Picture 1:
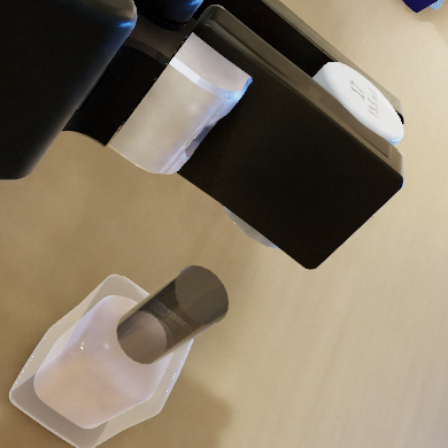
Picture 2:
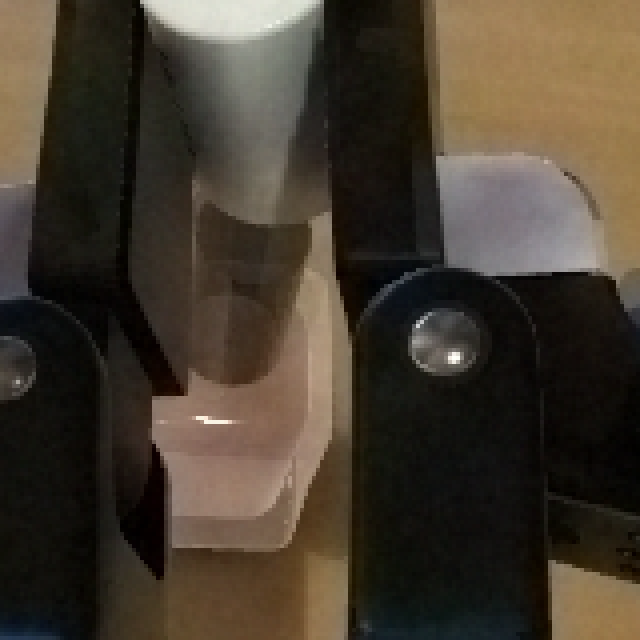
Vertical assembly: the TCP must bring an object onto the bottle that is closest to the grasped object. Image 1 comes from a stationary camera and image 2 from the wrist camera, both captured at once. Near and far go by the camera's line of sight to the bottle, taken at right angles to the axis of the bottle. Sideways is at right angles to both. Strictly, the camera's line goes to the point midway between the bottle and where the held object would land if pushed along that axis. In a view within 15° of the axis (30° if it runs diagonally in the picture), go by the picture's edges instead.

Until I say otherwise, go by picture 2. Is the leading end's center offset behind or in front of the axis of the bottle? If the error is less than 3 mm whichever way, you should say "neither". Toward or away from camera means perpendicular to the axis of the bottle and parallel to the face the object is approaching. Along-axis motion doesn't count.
In front
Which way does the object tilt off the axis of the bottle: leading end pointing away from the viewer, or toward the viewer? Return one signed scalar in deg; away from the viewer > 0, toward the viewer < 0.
4
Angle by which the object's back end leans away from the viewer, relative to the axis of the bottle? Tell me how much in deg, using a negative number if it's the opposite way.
-4
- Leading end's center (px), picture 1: (254, 210)
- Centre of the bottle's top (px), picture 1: (202, 294)
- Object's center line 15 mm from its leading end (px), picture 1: (312, 152)
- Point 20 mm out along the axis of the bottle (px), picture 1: (262, 252)
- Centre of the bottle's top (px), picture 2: (253, 233)
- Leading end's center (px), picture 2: (281, 147)
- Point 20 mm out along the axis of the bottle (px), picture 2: (276, 126)
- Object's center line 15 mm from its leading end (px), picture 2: (258, 49)
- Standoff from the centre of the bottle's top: 26.7 mm
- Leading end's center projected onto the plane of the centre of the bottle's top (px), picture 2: (249, 290)
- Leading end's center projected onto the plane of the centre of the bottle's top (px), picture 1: (175, 271)
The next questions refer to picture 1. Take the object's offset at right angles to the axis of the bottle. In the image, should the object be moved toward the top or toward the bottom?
Bottom
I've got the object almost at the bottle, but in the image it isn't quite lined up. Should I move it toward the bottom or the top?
bottom
